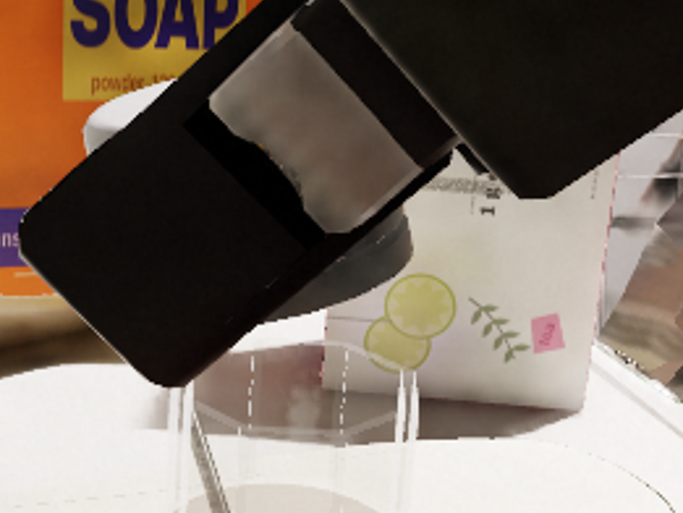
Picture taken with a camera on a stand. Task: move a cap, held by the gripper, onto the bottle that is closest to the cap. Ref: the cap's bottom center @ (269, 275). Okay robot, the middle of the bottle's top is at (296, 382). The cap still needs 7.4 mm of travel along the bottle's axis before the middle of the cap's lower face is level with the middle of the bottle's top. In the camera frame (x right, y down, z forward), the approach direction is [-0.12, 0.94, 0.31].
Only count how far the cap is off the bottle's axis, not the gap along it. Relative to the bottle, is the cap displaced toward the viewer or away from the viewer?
Away from the viewer
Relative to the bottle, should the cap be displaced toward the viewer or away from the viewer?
Toward the viewer
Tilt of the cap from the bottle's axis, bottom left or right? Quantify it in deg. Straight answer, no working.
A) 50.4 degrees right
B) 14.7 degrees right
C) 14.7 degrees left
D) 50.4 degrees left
B
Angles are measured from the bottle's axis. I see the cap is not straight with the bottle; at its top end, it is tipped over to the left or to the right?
It is tipped to the left.
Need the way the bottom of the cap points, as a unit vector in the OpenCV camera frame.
[0.13, 0.93, 0.35]
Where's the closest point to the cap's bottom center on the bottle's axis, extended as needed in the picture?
(301, 315)
